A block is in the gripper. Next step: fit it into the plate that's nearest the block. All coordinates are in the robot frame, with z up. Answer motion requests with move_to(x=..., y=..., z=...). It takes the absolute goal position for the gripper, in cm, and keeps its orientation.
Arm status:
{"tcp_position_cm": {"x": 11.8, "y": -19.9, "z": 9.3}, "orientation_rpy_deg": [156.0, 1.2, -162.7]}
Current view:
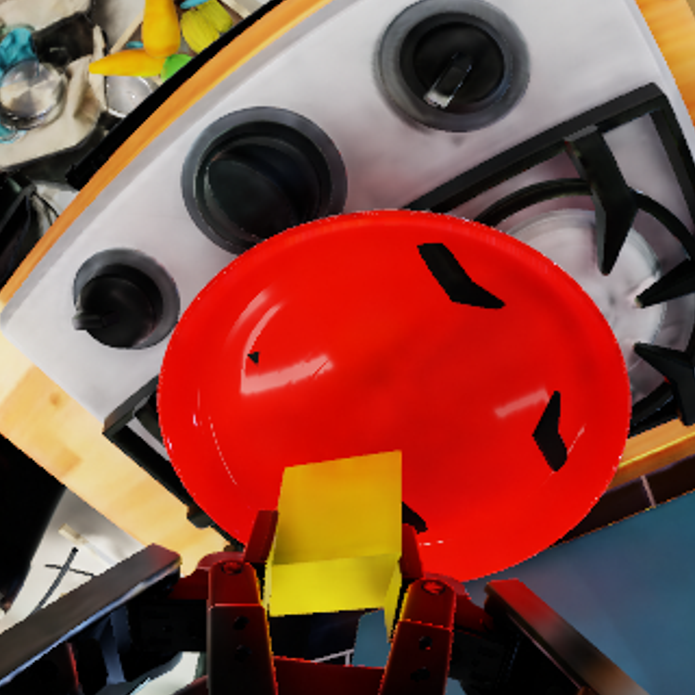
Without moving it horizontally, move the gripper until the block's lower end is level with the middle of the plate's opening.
move_to(x=11.8, y=-19.9, z=6.5)
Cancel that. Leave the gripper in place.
move_to(x=11.8, y=-19.9, z=9.3)
